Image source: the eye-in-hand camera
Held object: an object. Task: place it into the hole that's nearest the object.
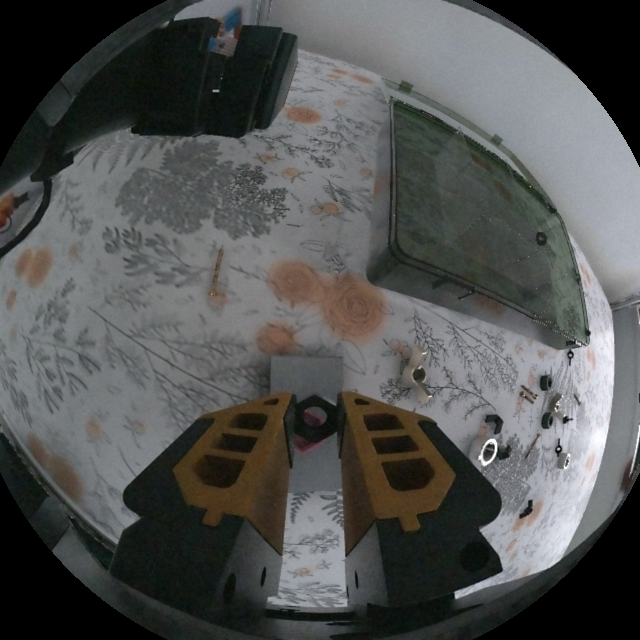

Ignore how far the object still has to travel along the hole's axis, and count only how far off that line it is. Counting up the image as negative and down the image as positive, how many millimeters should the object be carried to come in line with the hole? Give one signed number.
+15.4 mm

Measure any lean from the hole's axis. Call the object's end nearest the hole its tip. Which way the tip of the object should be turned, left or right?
It should be turned to the left.

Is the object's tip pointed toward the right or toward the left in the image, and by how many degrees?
Toward the right, 11.9°
